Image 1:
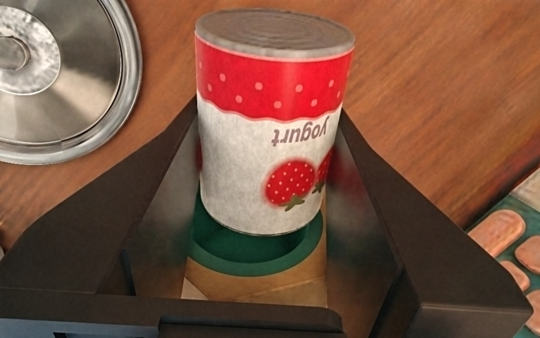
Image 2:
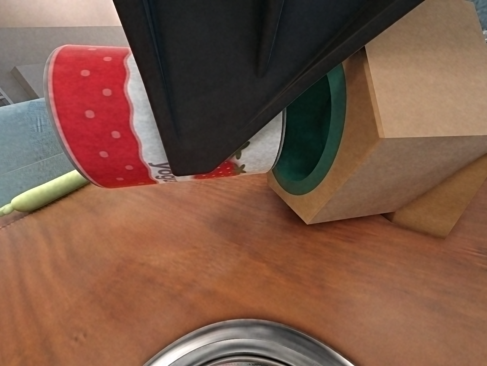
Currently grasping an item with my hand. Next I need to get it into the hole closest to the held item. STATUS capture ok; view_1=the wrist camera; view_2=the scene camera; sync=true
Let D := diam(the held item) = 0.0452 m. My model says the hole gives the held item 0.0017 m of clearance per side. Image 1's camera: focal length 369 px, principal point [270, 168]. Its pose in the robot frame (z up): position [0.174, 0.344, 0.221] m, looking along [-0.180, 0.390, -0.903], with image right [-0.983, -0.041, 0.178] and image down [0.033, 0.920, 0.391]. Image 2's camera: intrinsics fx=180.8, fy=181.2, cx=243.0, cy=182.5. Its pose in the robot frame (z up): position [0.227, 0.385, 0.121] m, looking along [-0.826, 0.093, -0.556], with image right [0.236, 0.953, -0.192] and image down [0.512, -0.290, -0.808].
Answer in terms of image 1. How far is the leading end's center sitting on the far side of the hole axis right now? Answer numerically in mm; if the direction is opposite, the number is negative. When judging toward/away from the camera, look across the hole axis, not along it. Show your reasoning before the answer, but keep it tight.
Image 1: leading end at [261, 194], hole at [248, 213]
Image 2: leading end at [262, 119], hole at [290, 124]
Let g be the gap along the axis, d the offset away from image 1's camera, and s the offset to the right in image 1
s ≈ 4.6 mm
In image 1 it looks 7.6 mm out along the axis: 0.72 g + 0.7 d - 0.02 s = 7.6
In image 2 it looks -2.0 mm across the axis (down is positive): 0.91 d - 0.41 s = -2.0
Solving: g = 10.8 mm, d = -0.1 mm
So: -0.1
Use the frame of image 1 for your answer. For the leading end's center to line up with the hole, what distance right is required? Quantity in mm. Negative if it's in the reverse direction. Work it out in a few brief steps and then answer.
Leading end at [261, 194], hole at [248, 213]
Gap along the axis ≈ 10.8 mm
Pushed straight in, it lands at [259, 214]
Its miss has a component of 11.5 px right
Scale that way ≈ 2.52 px/mm
Offset = 11.5 / 2.52 = 4.6 mm
So: -4.6
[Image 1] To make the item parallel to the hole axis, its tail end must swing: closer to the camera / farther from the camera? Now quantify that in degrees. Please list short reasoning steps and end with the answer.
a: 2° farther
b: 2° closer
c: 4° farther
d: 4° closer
If it were straight, the item would be seen about 49° from end-on
It's seen about 51° from end-on
Its tail end leans 51 - 49 = 2° farther from the camera, so its leading end points closer to the camera
So: b
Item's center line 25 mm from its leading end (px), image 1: [266, 136]
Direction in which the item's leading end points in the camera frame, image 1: [-0.08, 0.81, 0.58]
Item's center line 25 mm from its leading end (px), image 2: [202, 121]
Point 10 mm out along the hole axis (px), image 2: [268, 124]
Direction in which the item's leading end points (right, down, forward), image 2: [0.97, -0.11, 0.21]
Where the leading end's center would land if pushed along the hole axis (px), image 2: [286, 119]
